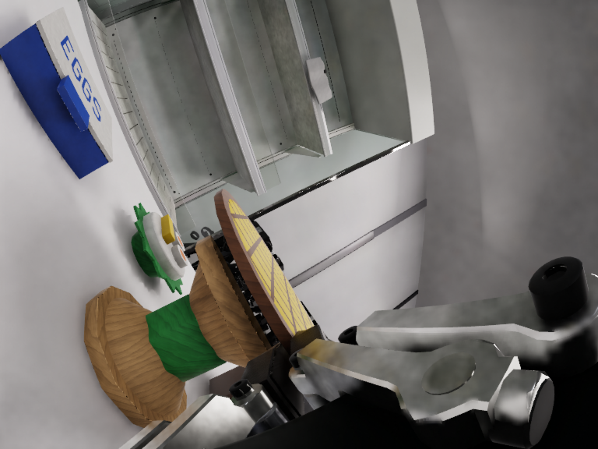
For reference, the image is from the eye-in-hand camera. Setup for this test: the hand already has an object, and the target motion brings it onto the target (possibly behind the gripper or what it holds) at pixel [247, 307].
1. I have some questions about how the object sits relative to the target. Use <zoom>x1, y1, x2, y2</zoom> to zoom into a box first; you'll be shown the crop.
<zoom>100, 119, 430, 449</zoom>
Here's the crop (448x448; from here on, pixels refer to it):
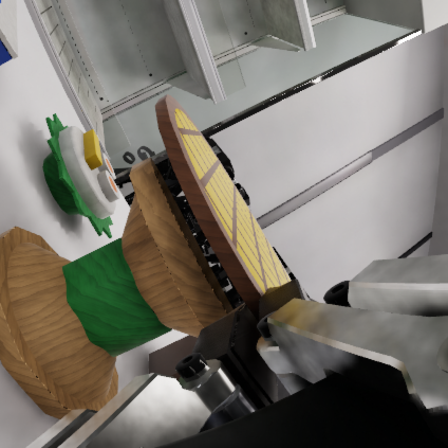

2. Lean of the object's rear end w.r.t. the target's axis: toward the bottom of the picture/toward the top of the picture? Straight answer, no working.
Up

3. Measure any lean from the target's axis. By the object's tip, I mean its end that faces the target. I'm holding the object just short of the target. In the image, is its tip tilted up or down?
Down

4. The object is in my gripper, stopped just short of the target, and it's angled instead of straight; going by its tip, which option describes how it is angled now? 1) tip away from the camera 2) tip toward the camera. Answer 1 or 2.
1

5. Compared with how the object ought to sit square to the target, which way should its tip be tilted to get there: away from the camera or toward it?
Toward it
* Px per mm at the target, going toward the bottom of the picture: 2.2
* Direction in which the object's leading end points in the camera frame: [-0.86, 0.50, -0.07]
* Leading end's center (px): [247, 244]
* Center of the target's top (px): [200, 255]
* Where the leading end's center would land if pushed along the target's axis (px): [207, 265]
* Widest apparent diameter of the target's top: 219 px
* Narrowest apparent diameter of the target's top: 9 px
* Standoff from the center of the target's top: 22.1 mm
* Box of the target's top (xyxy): [150, 157, 253, 350]
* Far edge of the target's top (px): [203, 254]

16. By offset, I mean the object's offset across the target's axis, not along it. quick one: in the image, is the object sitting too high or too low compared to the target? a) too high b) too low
b
